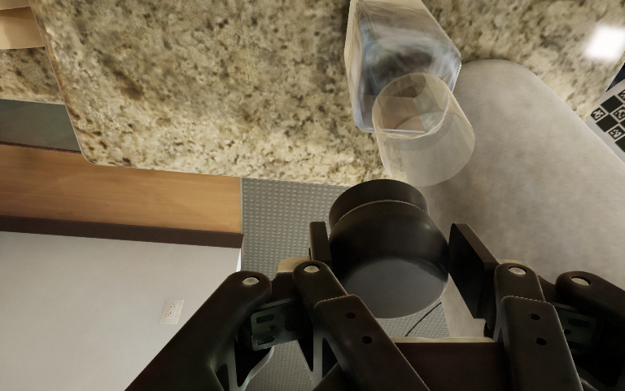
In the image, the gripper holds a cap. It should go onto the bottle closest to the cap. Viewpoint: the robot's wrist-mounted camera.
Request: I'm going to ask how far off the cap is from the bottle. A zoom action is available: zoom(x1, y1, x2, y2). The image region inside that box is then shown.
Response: zoom(230, 90, 530, 390)
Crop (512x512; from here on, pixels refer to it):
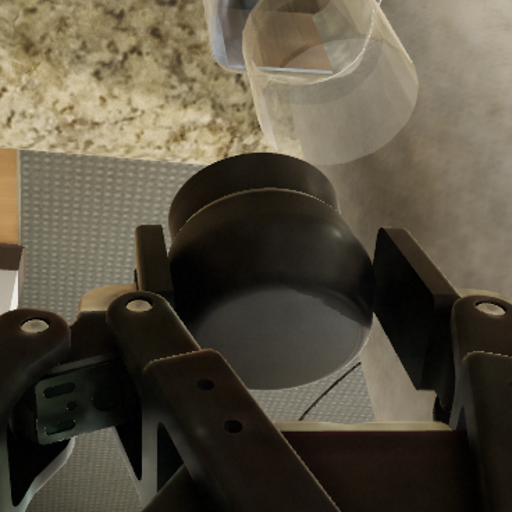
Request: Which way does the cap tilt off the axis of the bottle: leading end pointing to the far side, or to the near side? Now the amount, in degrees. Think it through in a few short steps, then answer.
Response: If it were straight, the cap would be seen about 45° from end-on
It's seen about 44° from end-on
Its tail end leans 45 - 44 = 1° to the near side, so its leading end points to the far side
=> 1 degree to the far side
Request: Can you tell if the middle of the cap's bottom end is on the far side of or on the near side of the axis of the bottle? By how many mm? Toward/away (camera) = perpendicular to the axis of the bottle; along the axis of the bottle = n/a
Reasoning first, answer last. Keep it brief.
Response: Leading end at (252, 218), bottle at (337, 107)
Gap along the axis ≈ 18.7 mm
Pushed straight on, it lands at (244, 175)
Its miss has a component of 41.4 px to the far side
Scale that way ≈ 2.63 px/mm
Offset = 41.4 / 2.63 = 15.7 mm
=> 15.7 mm to the far side
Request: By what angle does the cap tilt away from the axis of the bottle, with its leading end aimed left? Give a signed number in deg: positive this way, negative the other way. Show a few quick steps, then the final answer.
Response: Leading end at (252, 218)
30 mm back along its center line: (268, 301)
If it were straight, that would be at (267, 303)
The difference has a component of 1.4 px right
At about 4.06 px/mm, that's 1.4 / 4.06 = 0.3 mm
Its tail end leans asin(0.3 / 30) = 1° that way, so its leading end points left
=> 1
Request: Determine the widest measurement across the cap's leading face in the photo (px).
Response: 171
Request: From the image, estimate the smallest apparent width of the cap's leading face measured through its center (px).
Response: 121
